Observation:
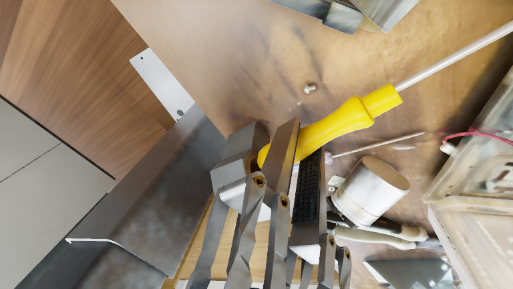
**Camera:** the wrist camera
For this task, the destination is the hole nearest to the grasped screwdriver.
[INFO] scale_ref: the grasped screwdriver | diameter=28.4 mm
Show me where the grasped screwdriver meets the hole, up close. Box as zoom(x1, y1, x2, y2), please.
zoom(230, 60, 410, 240)
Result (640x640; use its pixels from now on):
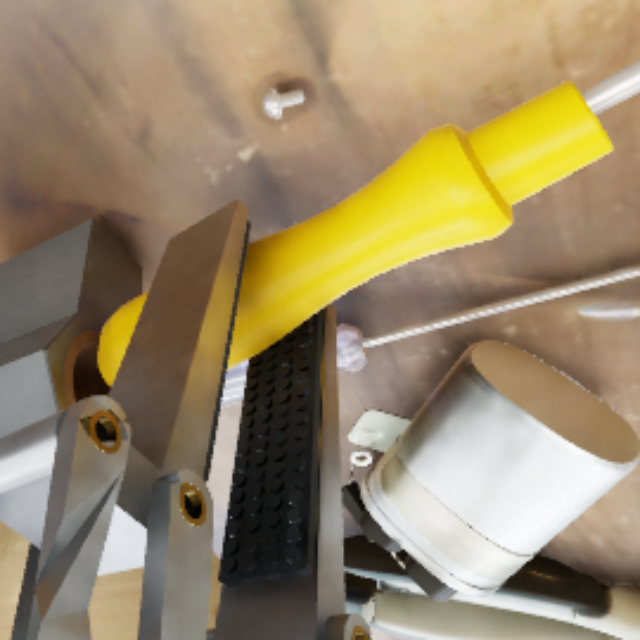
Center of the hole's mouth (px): (109, 399)
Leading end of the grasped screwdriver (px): (115, 368)
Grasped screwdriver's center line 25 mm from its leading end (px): (182, 332)
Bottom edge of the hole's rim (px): (128, 455)
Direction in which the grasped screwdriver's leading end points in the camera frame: [-0.69, 0.44, 0.58]
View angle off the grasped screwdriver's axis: 53.2°
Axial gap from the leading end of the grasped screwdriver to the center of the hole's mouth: 1 mm
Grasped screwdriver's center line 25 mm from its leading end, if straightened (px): (191, 342)
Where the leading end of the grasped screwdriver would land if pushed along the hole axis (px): (111, 369)
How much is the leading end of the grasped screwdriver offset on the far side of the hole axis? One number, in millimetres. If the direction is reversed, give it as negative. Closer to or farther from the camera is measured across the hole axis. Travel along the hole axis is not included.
6
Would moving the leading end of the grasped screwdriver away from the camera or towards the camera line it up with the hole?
Towards
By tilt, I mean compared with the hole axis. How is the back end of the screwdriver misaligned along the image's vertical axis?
Tilted up
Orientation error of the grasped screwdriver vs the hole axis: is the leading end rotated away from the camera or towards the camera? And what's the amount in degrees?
6.7° away
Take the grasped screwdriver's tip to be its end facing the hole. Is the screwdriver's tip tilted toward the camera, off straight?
No.
